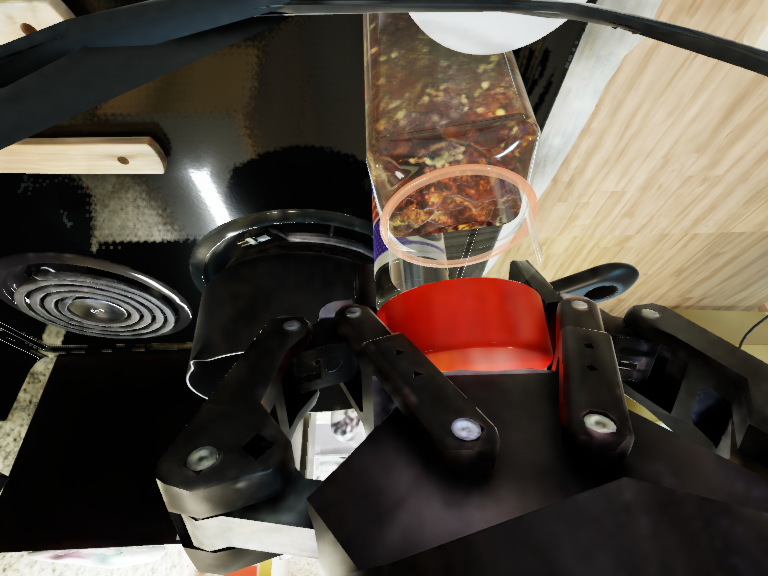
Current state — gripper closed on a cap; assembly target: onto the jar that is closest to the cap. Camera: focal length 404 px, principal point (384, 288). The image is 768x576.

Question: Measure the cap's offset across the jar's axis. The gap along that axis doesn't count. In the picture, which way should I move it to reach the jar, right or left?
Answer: right
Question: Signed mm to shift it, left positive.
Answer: -5 mm
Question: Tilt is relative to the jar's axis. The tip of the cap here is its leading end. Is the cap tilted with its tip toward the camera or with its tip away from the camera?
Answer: It's tilted 3° with its tip toward the camera.
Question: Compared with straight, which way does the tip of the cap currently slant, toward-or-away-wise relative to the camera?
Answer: Toward the camera
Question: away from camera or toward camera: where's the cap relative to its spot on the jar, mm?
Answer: away from camera, 10 mm
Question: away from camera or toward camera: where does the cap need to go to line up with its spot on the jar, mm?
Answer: toward camera, 10 mm
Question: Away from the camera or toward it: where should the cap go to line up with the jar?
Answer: Toward it
